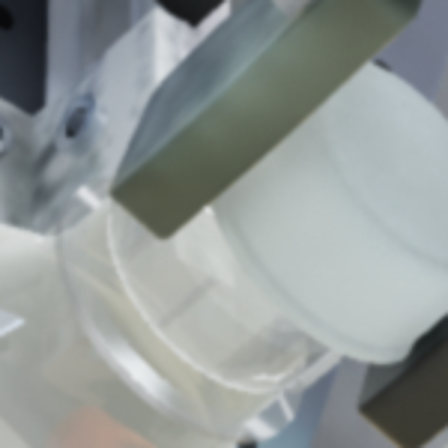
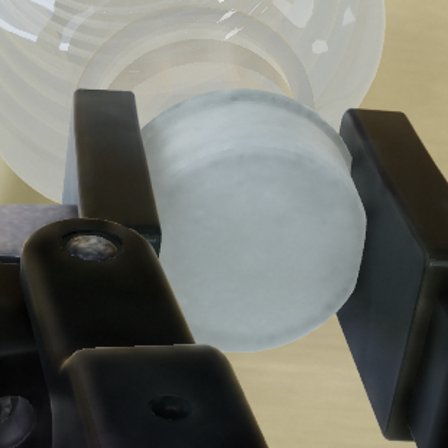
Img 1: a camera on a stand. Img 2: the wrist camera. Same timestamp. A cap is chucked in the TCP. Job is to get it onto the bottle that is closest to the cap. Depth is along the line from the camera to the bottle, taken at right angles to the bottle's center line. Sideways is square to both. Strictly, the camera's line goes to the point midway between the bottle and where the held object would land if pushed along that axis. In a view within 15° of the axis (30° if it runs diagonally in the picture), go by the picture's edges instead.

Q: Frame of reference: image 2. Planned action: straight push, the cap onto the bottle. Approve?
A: Not yet. Move the cap 2 mm left and 3 mm closer to the camera. Then push it straight on.
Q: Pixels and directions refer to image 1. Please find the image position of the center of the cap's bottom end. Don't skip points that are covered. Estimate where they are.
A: [317, 237]
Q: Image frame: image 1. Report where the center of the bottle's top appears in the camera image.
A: [258, 242]
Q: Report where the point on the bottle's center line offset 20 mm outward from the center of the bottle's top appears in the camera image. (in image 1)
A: [396, 122]
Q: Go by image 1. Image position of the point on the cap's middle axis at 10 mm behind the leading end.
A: [387, 178]
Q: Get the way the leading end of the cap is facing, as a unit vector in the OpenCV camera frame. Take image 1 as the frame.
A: [-0.65, 0.52, 0.55]
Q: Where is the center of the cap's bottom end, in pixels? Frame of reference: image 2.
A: [231, 202]
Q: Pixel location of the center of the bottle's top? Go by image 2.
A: [202, 161]
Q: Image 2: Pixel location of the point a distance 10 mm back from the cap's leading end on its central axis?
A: [244, 245]
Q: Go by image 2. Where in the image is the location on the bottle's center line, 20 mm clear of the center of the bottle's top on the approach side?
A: [225, 244]
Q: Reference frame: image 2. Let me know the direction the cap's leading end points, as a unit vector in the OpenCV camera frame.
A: [-0.02, -0.44, 0.90]
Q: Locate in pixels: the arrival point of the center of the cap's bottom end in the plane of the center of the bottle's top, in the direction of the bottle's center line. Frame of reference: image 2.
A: [224, 178]
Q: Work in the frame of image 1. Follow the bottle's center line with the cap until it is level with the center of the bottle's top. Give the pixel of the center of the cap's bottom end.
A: [276, 272]
